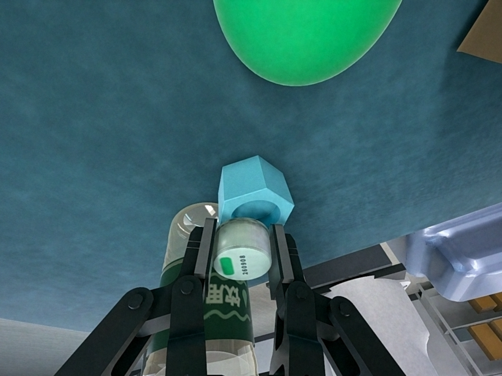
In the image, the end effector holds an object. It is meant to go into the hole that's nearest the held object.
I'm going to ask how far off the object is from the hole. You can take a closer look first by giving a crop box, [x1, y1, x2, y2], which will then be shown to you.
[140, 140, 270, 270]
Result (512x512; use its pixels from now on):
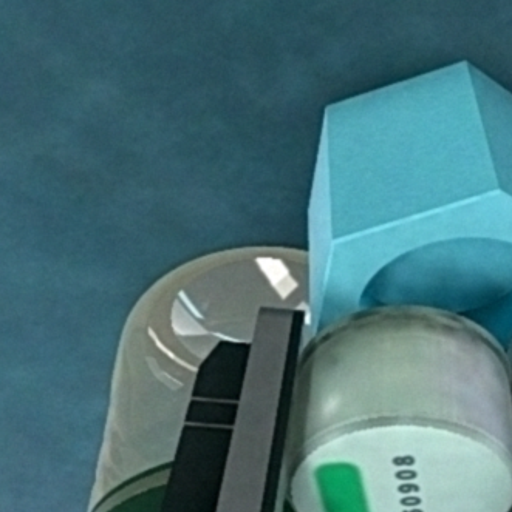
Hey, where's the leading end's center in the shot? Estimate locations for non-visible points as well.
[403, 380]
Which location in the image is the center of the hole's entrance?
[457, 305]
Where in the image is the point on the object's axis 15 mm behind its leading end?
[402, 462]
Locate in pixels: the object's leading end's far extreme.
[414, 445]
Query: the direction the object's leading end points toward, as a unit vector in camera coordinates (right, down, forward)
[-0.02, -0.60, 0.80]
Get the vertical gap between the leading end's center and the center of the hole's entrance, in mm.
18.8
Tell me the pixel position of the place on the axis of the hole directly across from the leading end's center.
[473, 395]
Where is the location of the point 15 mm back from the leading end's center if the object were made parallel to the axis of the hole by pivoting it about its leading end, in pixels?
[413, 468]
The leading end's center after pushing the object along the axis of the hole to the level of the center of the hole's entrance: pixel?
[393, 288]
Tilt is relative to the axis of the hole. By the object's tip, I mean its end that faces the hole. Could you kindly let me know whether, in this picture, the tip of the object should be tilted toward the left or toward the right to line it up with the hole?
The tip should be tilted toward the left.
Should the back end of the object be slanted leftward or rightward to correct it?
It should be slanted rightward.
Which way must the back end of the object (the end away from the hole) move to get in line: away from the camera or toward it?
Away from the camera
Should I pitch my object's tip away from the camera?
No.
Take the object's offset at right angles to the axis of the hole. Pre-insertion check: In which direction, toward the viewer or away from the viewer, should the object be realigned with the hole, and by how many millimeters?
Away from the viewer, 7.3 mm
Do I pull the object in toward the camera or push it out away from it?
Push it out away from the camera, 7.3 mm.
